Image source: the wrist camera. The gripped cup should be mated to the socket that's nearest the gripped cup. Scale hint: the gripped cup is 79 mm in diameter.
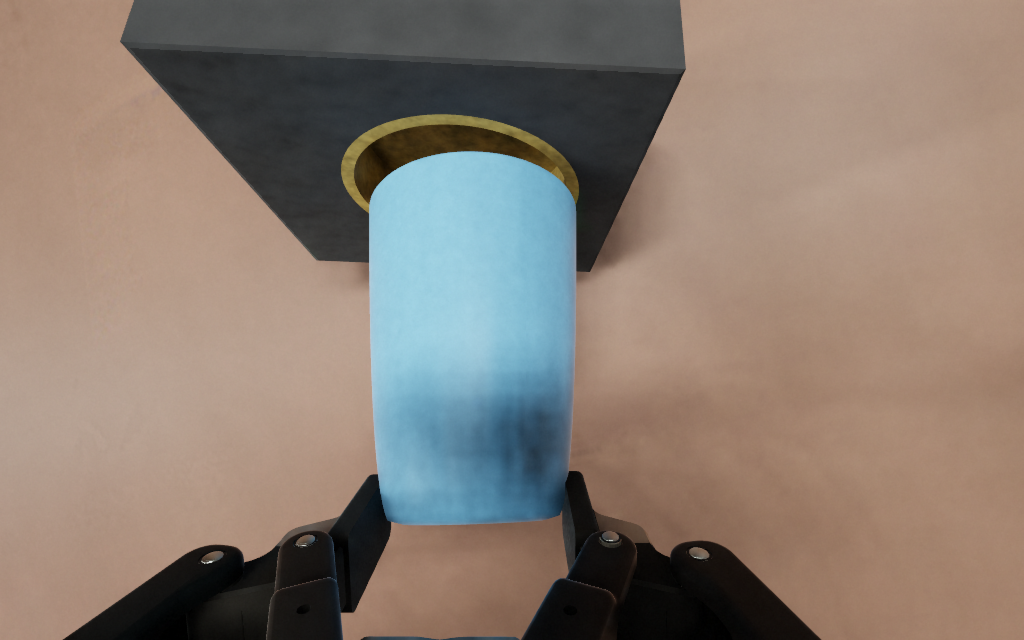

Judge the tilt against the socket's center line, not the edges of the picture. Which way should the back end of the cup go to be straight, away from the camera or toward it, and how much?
Away from the camera, 5 degrees.

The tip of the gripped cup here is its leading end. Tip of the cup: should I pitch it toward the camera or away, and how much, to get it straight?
Toward, 5°

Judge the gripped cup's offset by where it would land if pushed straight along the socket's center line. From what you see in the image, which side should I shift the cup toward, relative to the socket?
The left

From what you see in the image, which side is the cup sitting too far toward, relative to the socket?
The right

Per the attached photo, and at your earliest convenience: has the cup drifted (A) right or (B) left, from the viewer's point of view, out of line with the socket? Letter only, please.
A

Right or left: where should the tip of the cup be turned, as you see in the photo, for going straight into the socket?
right

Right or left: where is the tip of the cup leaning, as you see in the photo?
left
